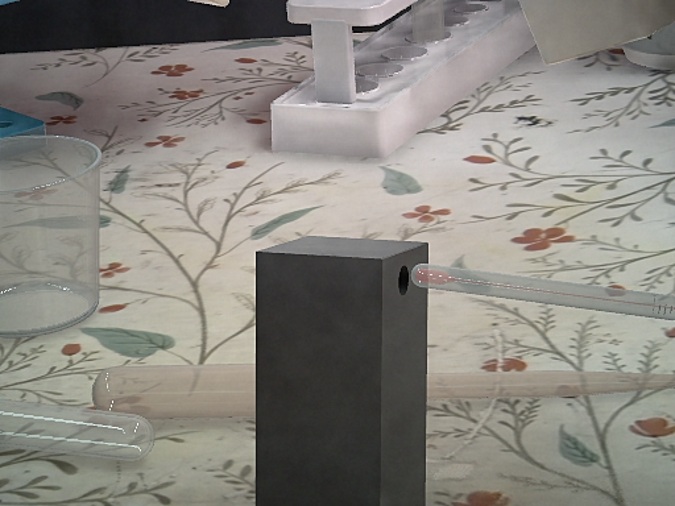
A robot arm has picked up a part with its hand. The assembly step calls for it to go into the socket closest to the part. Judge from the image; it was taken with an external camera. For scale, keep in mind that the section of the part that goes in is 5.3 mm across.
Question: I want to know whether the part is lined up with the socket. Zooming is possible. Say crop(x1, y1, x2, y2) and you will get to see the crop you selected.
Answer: crop(310, 190, 520, 400)
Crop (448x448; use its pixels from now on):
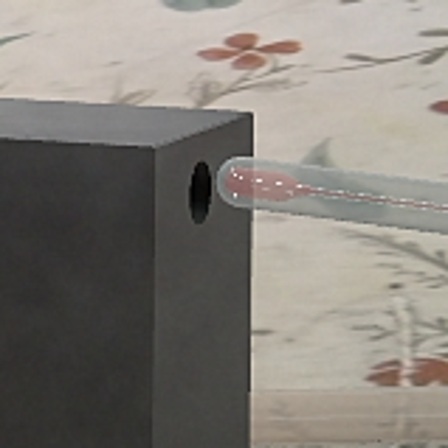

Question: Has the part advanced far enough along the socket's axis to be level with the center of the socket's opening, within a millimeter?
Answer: No
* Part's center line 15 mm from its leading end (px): [356, 197]
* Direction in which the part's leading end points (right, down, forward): [-0.94, -0.12, 0.32]

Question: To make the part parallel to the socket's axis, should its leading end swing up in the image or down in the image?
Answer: Down

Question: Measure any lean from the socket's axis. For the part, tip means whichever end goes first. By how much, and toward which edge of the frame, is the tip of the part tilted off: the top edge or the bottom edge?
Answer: 4° toward the top edge

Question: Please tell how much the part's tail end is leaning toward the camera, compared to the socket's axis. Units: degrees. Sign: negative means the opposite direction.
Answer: -2
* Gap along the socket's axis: 3.4 mm
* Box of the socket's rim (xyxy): [189, 160, 211, 225]
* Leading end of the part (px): [217, 178]
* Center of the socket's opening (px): [200, 192]

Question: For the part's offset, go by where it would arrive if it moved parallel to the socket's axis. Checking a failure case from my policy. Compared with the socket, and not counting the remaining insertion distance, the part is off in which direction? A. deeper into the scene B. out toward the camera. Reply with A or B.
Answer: B
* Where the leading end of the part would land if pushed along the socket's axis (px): [186, 177]
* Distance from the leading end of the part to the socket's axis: 5.0 mm
